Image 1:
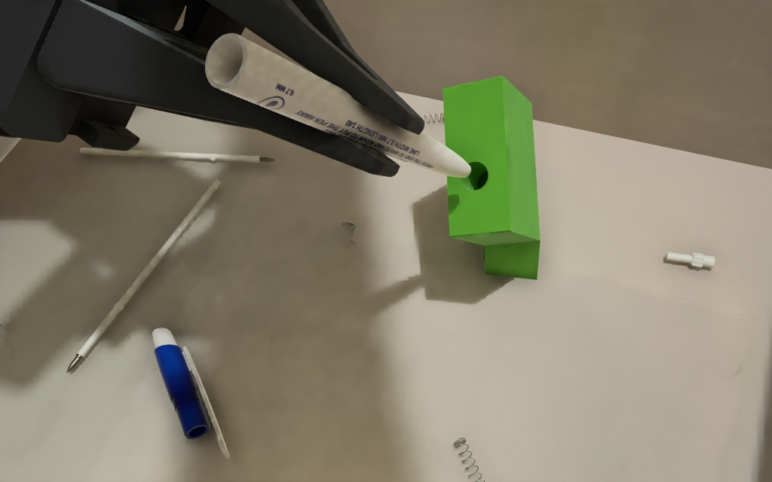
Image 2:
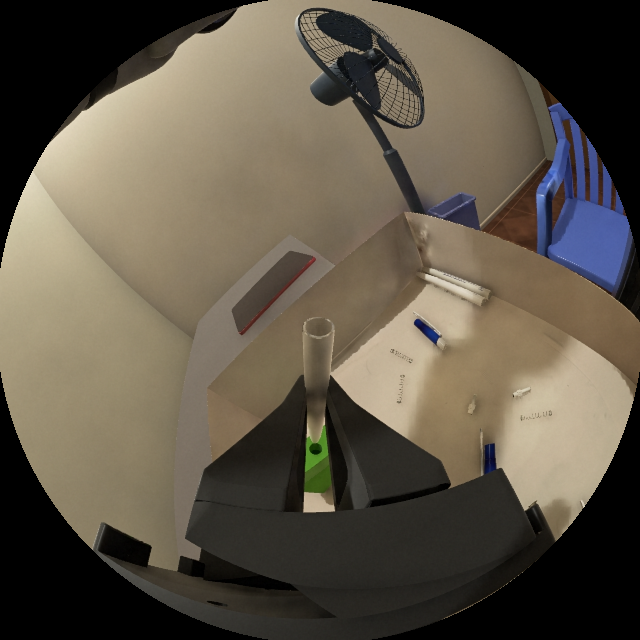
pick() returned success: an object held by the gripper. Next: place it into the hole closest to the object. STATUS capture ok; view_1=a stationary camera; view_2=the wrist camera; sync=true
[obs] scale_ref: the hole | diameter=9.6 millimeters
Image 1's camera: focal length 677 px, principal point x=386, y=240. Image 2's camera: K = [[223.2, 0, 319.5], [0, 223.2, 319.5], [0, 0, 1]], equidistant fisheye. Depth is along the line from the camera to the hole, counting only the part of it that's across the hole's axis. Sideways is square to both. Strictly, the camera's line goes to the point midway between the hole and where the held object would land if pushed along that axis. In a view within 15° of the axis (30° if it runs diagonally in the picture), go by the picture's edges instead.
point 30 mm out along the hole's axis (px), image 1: x=438, y=158
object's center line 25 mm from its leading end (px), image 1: x=428, y=153
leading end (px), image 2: x=314, y=440
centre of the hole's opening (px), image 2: x=315, y=448
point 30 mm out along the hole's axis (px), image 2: x=315, y=433
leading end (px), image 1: x=464, y=170
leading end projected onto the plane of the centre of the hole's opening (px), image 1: x=479, y=177

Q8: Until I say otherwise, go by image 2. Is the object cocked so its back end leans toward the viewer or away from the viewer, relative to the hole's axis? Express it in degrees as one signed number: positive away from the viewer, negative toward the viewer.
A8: -3
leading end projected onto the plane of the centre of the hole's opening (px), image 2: x=315, y=446

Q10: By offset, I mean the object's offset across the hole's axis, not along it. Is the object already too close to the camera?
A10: No
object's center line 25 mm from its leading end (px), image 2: x=315, y=427
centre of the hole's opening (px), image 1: x=474, y=176
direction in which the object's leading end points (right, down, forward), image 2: [-0.03, 0.76, 0.64]

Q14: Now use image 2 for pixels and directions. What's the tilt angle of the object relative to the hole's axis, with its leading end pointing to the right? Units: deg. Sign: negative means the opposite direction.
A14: -1

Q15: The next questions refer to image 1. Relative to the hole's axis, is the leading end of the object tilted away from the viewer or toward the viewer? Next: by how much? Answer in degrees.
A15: toward, 3°
